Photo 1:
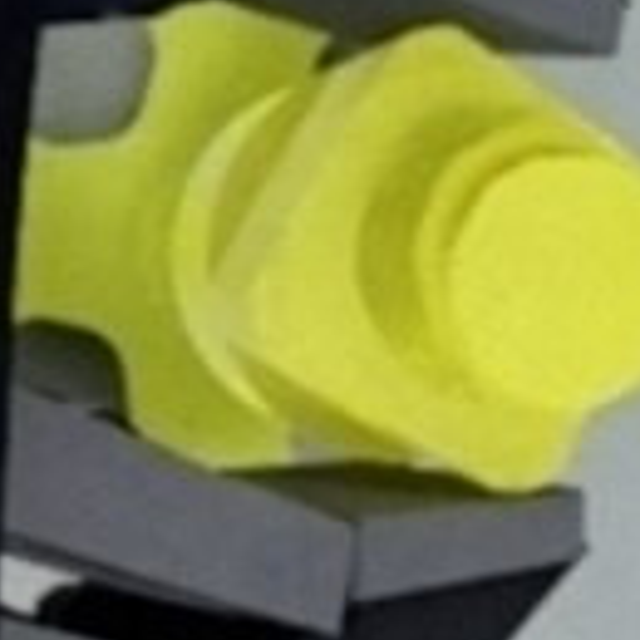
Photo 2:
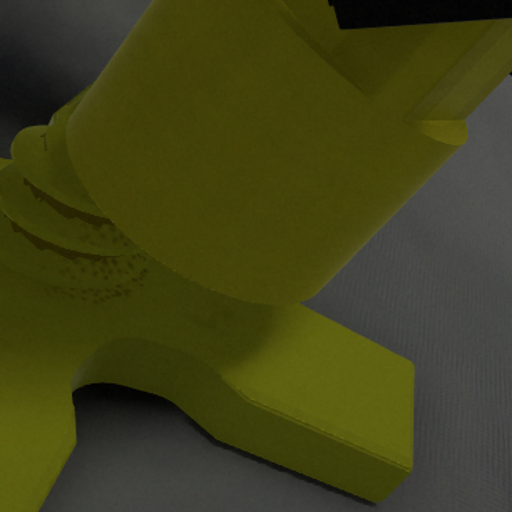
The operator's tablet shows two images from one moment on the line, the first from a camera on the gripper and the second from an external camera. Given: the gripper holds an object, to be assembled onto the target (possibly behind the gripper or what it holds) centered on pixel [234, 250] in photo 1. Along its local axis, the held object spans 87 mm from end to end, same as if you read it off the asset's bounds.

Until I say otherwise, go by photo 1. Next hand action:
Swing the object's tail end 6 degrees left, pivoting on its leading end. Shift the object 12.6 mm left and 0.6 mm toward the top of the picture. Then slide it straight on.
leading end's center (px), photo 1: (336, 256)
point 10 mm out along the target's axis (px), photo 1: (237, 250)
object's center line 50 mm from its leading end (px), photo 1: (438, 261)
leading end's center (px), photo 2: (213, 200)
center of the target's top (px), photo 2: (120, 166)
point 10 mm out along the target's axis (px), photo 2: (151, 112)
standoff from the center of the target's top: 2.4 mm
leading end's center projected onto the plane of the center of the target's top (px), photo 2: (205, 212)
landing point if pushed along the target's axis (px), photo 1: (334, 256)
